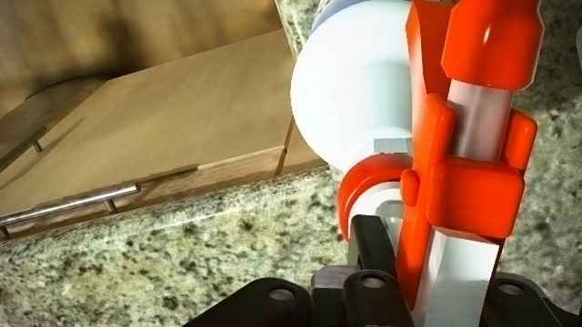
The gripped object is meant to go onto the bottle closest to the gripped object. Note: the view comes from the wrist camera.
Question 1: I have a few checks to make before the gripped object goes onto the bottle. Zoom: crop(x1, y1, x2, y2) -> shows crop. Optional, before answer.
crop(220, 7, 540, 327)
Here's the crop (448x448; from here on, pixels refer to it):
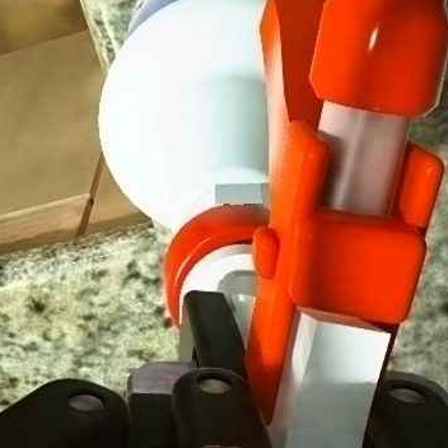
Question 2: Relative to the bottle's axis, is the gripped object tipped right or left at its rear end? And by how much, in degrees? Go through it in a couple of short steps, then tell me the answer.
Leading end at [233, 270]
50 mm back along its center line: [268, 378]
If it were straight, that would be at [242, 405]
The difference has a component of 27.8 px right
At about 5.57 px/mm, that's 27.8 / 5.57 = 5.0 mm
Its rear end leans asin(5.0 / 50) = 6° that way, so its leading end points left
So: 6 deg right
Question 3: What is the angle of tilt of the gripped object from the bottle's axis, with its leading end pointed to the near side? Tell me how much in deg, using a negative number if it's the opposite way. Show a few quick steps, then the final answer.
Leading end at [233, 270]
50 mm back along its center line: [268, 378]
If it were straight, that would be at [242, 405]
The difference has a component of 25.0 px to the near side
At about 4.44 px/mm, that's 25.0 / 4.44 = 5.6 mm
Its rear end leans asin(5.6 / 50) = 6° that way, so its leading end points to the far side
So: -6
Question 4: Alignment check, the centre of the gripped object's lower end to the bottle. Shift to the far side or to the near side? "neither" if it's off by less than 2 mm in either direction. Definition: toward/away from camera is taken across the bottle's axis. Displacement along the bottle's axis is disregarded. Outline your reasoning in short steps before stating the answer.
Leading end at [233, 270], bottle at [237, 252]
Gap along the axis ≈ 2.6 mm
Pushed straight on, it lands at [233, 264]
Its miss has a component of 12.0 px to the far side
Scale that way ≈ 3.7 px/mm
Offset = 12.0 / 3.7 = 3.2 mm
So: Near side
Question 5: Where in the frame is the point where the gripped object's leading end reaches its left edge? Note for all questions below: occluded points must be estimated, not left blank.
[163, 277]
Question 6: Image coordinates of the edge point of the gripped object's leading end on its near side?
[228, 204]
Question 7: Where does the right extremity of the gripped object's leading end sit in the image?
[304, 263]
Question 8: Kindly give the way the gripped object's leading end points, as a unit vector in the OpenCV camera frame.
[0.02, -0.33, 0.94]
